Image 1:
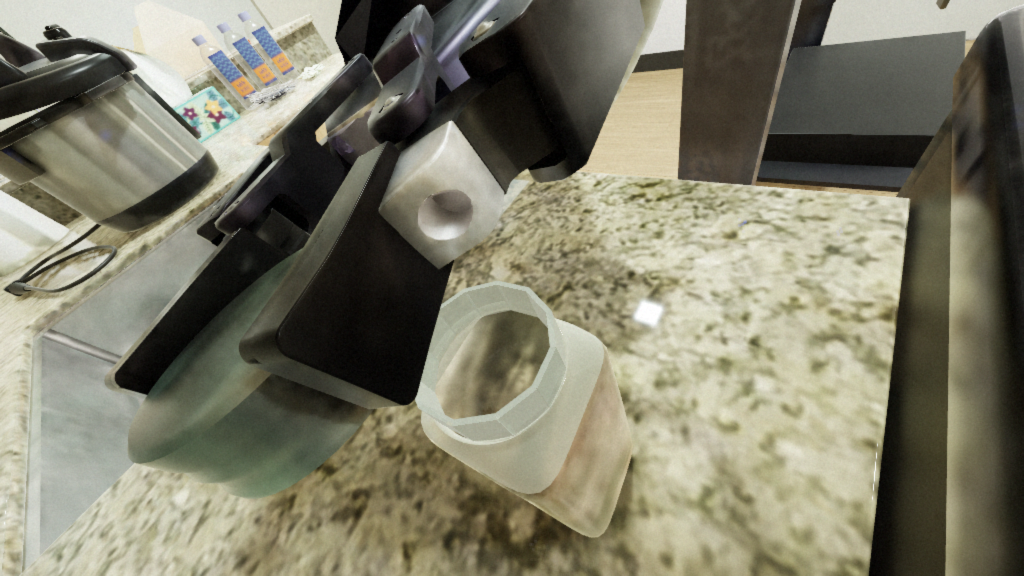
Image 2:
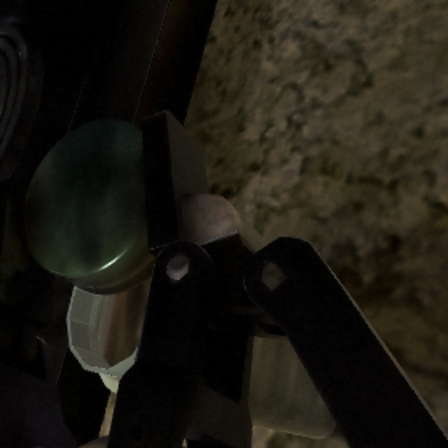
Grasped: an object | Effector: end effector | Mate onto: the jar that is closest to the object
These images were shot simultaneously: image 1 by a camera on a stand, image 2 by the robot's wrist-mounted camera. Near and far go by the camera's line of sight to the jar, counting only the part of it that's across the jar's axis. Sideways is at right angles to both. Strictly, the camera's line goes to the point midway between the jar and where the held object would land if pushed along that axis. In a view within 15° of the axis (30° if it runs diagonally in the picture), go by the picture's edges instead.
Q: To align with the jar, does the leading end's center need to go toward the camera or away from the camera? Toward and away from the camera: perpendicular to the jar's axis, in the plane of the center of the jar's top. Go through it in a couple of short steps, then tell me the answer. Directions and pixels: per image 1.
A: Image 1: leading end at [325, 369], jar at [478, 343]
Image 2: leading end at [116, 214], jar at [109, 306]
Let g be the gap along the axis, d the offset away from image 1's camera, and s the offset downward in image 1
s ≈ 24.5 mm
In image 1 it looks 15.1 mm out along the axis: 0.62 g + 0.76 d - 0.18 s = 15.1
In image 2 it looks 6.2 mm out along the axis: 0.74 g - 0.68 d - 0.03 s = 6.2
Solving: g = 18.8 mm, d = 10.3 mm
Final answer: Toward

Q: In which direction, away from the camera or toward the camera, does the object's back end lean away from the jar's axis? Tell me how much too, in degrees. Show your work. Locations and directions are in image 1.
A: If it were straight, the object would be seen about 53° from end-on
It's seen about 65° from end-on
Its back end leans 65 - 53 = 12° away from the camera, so its leading end points toward the camera
Final answer: 12 degrees away
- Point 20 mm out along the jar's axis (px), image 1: [439, 295]
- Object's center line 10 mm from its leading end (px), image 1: [281, 341]
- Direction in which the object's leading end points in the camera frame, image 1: [0.47, 0.64, 0.60]
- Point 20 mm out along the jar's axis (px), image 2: [60, 288]
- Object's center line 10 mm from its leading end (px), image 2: [96, 201]
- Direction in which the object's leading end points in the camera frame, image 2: [0.54, 0.43, 0.72]
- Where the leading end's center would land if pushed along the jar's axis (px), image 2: [160, 236]
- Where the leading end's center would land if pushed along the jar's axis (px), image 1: [382, 403]
